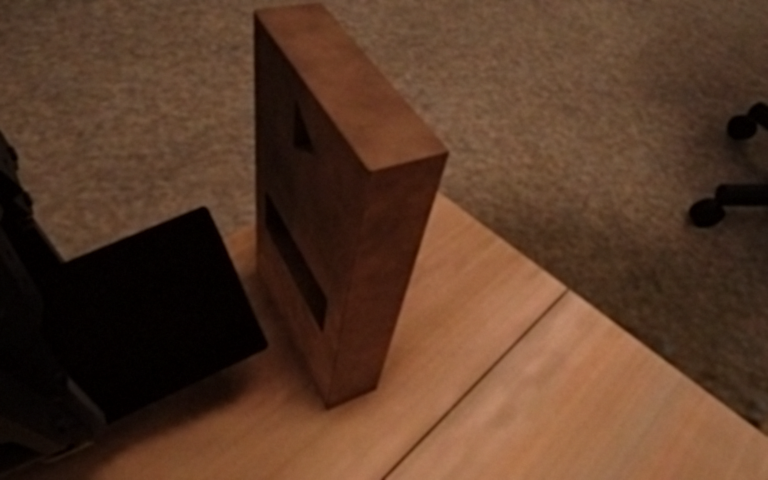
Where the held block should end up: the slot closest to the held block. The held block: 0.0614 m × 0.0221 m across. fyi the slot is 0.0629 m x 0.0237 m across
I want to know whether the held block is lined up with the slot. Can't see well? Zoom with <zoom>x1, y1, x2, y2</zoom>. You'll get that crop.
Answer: <zoom>20, 0, 470, 450</zoom>
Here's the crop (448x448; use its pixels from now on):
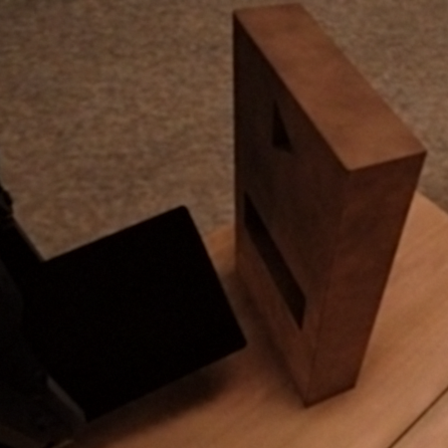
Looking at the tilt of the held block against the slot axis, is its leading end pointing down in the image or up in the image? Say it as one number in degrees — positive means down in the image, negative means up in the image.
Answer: -7.2
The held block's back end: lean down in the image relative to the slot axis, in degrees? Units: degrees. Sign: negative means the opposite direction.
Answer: +7.2
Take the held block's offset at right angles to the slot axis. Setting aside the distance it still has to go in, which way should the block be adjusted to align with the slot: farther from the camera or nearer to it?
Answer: Farther
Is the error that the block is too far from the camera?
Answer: No
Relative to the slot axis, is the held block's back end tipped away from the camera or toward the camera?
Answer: Away
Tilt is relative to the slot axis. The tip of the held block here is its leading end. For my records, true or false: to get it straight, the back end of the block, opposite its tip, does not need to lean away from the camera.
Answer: True
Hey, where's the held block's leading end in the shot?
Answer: (215, 272)
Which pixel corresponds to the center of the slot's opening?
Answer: (272, 258)
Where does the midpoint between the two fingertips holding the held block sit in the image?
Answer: (37, 353)
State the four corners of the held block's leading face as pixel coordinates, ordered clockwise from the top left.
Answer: (184, 202), (199, 233), (249, 347), (236, 320)
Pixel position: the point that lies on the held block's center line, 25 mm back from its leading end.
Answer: (154, 299)
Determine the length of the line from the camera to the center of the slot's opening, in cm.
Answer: 24.6 cm
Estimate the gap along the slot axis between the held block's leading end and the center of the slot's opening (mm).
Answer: 25 mm
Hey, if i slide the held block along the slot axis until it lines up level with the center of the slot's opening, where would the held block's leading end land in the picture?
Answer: (274, 254)
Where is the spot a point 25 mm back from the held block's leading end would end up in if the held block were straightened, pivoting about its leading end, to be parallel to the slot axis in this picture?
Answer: (151, 291)
